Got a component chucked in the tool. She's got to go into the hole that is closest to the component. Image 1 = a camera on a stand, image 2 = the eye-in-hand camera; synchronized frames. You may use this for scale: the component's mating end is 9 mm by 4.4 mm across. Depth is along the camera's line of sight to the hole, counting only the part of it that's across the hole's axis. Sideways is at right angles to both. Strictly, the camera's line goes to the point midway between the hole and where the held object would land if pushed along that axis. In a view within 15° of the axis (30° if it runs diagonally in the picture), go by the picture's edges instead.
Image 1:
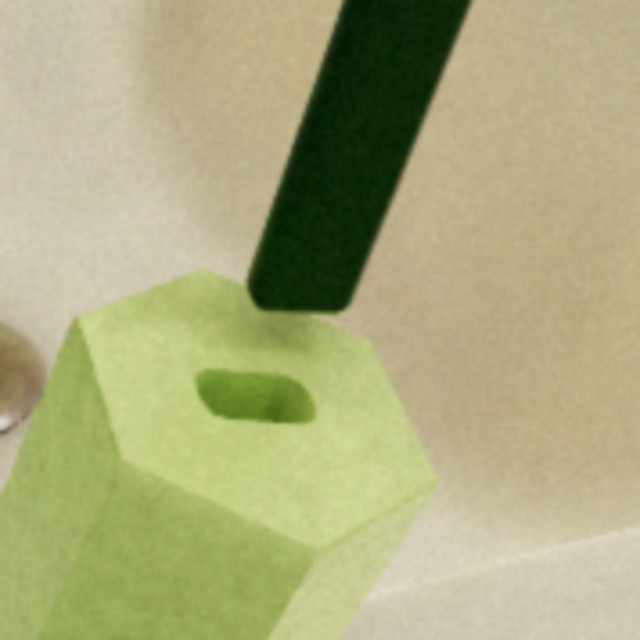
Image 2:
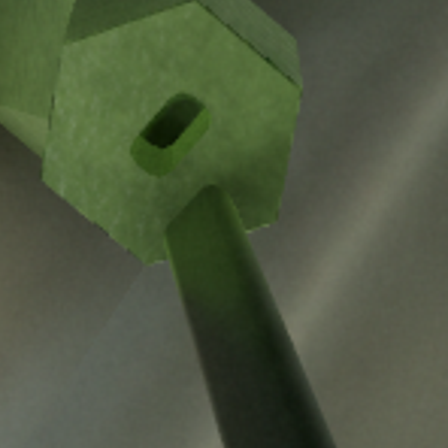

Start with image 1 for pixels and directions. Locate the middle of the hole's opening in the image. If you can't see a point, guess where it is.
(255, 396)

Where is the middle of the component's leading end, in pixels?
(294, 303)

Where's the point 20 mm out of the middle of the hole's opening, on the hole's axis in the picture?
(357, 200)

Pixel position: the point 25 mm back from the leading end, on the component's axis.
(393, 39)

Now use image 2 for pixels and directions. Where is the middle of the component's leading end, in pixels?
(197, 217)

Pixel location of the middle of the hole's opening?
(170, 135)

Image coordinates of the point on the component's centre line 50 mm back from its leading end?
(239, 337)

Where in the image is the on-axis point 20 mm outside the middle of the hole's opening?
(166, 176)

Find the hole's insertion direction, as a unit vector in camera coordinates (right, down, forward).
[-0.07, -0.33, 0.94]

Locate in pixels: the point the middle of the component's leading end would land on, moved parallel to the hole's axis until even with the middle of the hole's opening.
(197, 210)

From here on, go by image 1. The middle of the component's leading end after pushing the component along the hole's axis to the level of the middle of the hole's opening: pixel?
(279, 332)

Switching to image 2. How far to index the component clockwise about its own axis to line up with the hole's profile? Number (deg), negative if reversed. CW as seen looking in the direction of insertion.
-2

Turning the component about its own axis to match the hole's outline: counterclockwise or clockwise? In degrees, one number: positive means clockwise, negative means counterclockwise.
-2

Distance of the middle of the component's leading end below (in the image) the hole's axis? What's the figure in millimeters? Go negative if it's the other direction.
9

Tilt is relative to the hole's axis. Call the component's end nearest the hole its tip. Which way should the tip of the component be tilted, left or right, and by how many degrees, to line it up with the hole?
Right, 5 degrees

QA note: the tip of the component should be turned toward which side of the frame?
Right

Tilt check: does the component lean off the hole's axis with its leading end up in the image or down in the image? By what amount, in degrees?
Down, 1 deg
